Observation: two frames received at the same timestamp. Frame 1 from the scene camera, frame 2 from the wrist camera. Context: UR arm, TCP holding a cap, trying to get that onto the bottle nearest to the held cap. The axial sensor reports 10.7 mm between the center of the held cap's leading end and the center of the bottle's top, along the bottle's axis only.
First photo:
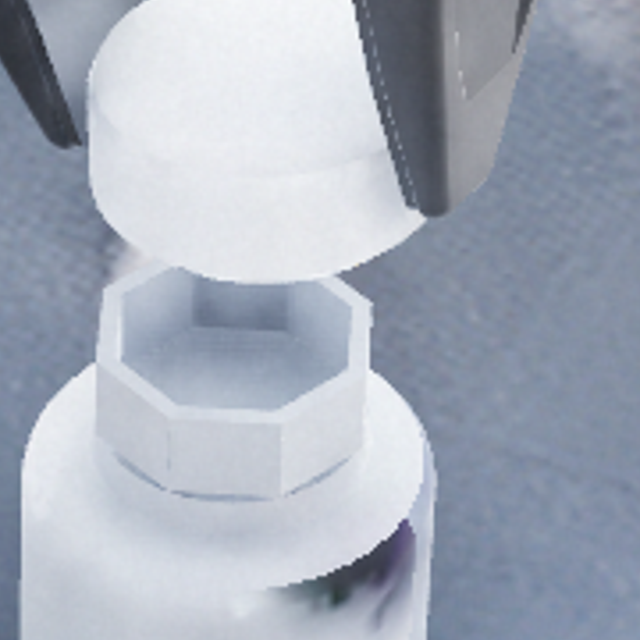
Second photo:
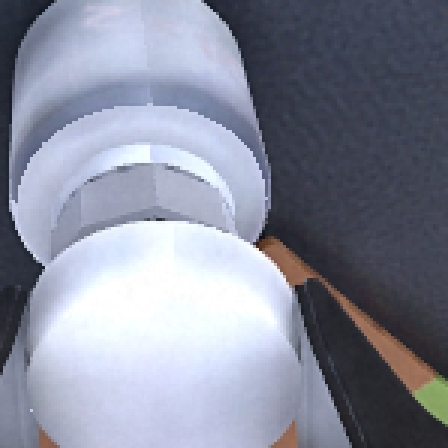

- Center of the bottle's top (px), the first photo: [233, 331]
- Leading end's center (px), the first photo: [269, 185]
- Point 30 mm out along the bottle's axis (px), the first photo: [240, 23]
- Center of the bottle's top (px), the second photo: [149, 282]
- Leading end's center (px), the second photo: [162, 316]
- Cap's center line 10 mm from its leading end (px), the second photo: [163, 387]
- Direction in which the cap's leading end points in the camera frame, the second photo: [-0.08, -0.44, 0.90]
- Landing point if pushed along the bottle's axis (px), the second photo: [155, 247]
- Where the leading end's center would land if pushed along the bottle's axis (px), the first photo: [266, 292]

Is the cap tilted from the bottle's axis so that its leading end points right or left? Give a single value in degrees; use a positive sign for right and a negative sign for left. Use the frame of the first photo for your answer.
+3

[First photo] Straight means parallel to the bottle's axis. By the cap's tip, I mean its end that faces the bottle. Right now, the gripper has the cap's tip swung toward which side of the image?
Right

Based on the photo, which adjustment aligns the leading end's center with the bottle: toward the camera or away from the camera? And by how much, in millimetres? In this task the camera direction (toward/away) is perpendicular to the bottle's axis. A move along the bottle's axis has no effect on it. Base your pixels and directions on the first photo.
Toward, 4.6 mm

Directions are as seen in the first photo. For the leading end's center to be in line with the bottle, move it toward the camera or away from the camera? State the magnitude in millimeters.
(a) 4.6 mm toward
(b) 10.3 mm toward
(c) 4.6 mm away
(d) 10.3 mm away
a

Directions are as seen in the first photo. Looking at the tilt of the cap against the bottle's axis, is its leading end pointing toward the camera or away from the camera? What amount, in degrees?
Toward, 3 deg
